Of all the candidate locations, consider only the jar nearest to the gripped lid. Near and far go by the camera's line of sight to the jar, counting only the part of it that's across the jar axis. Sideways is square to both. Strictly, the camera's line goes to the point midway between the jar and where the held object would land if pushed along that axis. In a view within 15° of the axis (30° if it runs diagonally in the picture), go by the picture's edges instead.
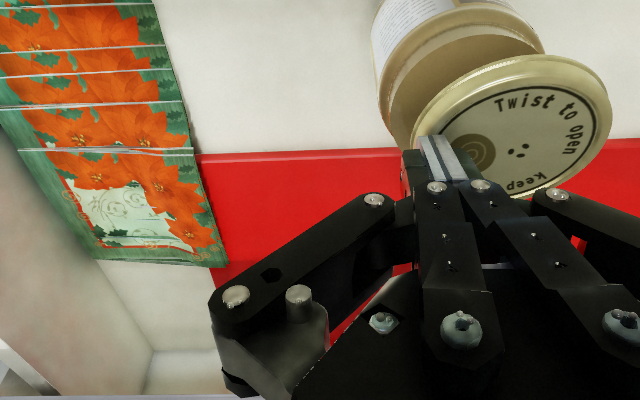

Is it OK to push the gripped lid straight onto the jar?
No. Tilt the gripped lid's rear end 4° to the right and 8° toward the viewer, pivoting on its leading end. Shift the gripped lid 8 mm to the left and 6 mm toward the viewer. Then slide it straight on.
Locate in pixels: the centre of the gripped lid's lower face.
(503, 134)
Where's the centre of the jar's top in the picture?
(469, 112)
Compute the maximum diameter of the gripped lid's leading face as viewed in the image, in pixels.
206
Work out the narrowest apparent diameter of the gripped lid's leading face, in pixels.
126
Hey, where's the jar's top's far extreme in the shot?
(495, 164)
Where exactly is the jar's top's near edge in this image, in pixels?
(437, 47)
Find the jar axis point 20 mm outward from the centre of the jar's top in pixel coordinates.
(481, 139)
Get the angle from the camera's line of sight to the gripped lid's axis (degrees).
48
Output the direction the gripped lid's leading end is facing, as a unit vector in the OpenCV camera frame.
[0.00, -0.79, 0.62]
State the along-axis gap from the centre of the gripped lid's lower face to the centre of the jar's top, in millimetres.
15
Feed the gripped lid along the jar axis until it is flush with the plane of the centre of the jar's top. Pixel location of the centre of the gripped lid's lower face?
(492, 114)
